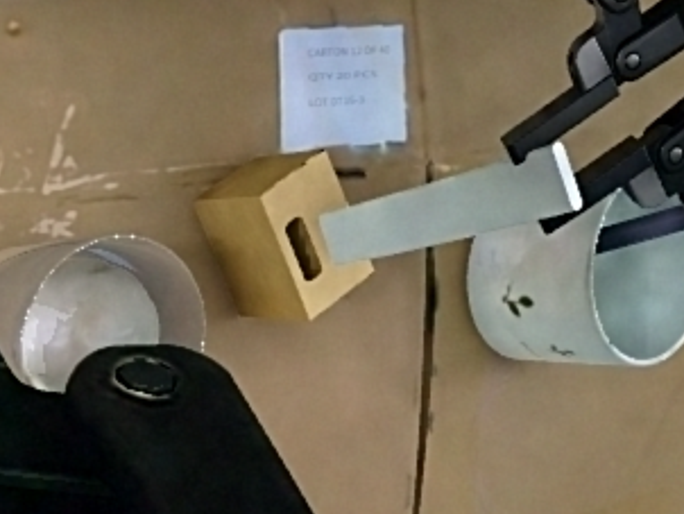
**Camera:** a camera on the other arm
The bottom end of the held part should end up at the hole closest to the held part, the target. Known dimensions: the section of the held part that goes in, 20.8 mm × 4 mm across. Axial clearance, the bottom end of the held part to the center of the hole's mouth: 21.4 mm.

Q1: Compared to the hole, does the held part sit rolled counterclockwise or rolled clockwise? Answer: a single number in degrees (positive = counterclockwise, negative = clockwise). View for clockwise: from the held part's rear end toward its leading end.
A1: -11

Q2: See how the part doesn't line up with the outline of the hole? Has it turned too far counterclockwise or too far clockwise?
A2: clockwise

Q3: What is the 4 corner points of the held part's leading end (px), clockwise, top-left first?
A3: (317, 216), (326, 212), (340, 263), (332, 267)

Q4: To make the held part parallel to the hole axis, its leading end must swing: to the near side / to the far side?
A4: Near side

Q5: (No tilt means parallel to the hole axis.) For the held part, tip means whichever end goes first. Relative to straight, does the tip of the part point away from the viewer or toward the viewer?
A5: away

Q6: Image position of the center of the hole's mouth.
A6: (303, 249)

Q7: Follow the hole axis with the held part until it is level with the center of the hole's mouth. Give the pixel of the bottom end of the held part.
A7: (299, 240)

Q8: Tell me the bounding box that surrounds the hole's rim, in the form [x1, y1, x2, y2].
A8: [285, 216, 322, 281]

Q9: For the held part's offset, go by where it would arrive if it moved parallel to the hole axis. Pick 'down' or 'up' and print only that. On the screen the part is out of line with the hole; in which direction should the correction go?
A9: down

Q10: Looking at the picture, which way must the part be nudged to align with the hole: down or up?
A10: Down

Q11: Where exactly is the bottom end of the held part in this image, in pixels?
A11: (329, 240)

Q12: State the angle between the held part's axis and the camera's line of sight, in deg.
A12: 29

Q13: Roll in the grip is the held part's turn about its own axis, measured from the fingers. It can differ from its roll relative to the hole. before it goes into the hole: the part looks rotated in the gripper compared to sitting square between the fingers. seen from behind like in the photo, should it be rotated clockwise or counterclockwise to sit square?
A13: counterclockwise

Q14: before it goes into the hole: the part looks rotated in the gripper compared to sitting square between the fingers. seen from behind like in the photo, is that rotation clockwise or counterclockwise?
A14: clockwise

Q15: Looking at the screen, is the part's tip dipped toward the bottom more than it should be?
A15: Yes

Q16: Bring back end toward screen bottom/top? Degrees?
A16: Toward screen bottom, 6°

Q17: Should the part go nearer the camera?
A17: No

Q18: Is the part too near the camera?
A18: Yes
